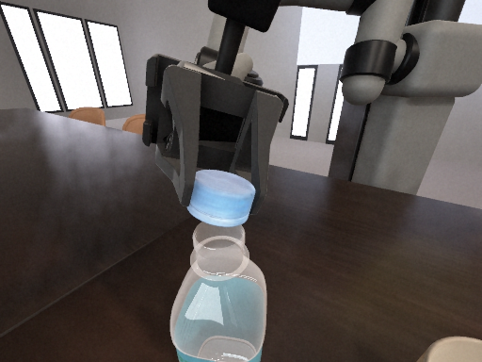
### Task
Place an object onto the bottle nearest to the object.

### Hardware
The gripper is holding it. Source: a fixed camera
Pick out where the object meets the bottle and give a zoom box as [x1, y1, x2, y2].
[160, 150, 290, 280]
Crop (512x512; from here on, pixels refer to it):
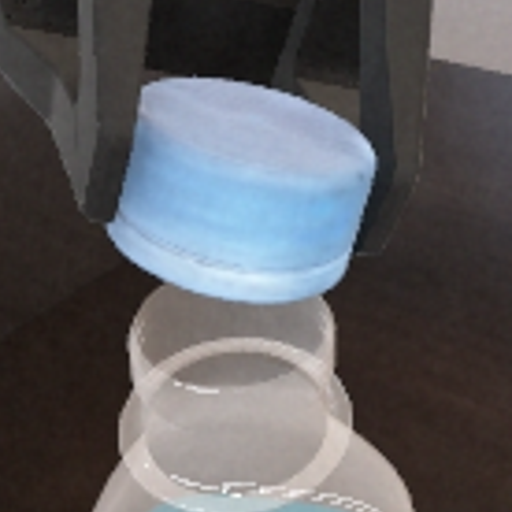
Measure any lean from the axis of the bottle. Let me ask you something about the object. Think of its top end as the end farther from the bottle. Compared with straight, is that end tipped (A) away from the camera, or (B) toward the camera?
A
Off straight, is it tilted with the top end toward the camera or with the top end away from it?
Top away
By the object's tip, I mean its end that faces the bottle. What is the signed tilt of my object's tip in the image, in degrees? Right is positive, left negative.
-15.1°
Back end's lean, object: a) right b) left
a
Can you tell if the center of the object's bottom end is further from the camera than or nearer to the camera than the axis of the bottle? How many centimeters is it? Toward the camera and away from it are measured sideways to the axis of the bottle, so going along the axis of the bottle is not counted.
0.1 cm further
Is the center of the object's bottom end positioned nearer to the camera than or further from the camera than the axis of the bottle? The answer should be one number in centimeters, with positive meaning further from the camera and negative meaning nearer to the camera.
0.1
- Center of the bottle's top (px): (232, 322)
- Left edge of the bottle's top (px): (127, 330)
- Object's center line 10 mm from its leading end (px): (245, 163)
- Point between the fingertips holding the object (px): (255, 202)
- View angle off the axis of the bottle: 51.3°
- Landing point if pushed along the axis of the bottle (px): (231, 319)
